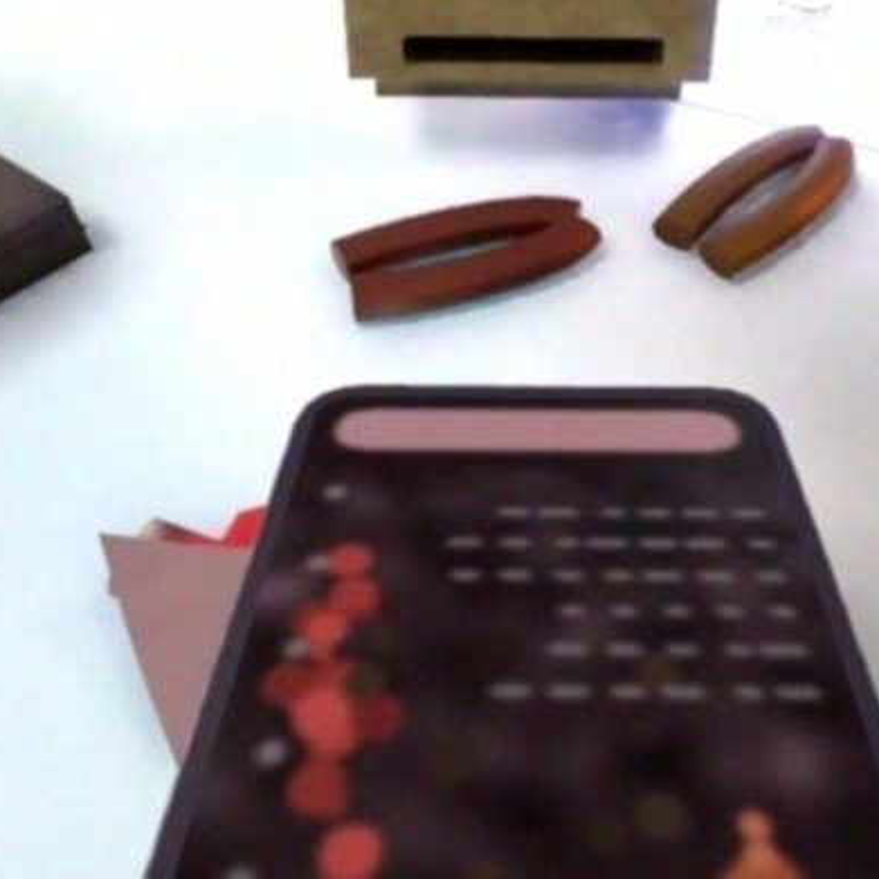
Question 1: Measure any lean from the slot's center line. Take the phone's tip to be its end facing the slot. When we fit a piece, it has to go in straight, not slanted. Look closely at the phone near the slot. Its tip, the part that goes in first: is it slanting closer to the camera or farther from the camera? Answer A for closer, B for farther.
B
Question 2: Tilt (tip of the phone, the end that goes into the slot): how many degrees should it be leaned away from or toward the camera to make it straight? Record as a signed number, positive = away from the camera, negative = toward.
-5°
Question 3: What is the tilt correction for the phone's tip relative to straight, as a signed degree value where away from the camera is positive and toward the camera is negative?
-5°
